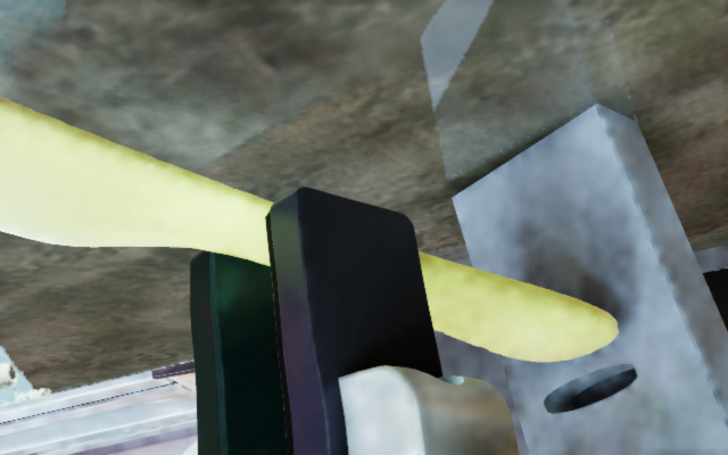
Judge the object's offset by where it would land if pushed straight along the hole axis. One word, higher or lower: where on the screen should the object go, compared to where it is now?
lower
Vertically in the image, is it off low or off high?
High
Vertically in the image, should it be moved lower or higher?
Lower
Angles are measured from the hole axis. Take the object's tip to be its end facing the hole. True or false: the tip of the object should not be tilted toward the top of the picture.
False
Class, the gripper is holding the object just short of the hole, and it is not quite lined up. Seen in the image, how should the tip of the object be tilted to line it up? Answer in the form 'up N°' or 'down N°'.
up 7°
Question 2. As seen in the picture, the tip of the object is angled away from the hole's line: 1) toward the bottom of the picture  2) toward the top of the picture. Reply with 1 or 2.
1
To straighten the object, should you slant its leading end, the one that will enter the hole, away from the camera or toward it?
away
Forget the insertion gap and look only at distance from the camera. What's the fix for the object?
Move it away from the camera.
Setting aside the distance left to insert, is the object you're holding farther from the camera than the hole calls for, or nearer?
Nearer
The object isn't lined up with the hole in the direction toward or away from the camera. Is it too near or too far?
Too near
